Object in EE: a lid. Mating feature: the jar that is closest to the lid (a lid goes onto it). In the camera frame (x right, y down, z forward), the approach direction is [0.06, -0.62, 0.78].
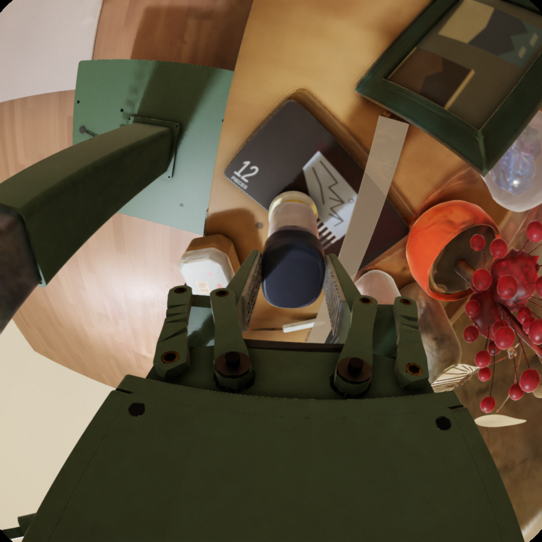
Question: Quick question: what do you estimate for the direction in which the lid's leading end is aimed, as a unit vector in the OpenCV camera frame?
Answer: [0.07, -0.63, 0.77]

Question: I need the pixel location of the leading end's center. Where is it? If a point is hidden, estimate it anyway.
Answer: [293, 265]

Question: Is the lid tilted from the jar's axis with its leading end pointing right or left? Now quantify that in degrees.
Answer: Right, 0.4°

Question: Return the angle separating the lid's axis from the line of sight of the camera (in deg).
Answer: 37.9°

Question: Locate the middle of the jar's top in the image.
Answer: [293, 254]

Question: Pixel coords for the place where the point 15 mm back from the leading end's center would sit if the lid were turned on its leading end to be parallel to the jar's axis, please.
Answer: [293, 278]

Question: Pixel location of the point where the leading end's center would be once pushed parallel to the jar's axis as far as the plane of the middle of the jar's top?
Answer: [292, 250]

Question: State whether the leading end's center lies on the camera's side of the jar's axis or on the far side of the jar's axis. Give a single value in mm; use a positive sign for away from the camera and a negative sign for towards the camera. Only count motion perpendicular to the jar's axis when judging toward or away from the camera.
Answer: -4.2

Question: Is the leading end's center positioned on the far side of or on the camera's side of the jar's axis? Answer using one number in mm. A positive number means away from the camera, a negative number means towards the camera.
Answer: -4.2
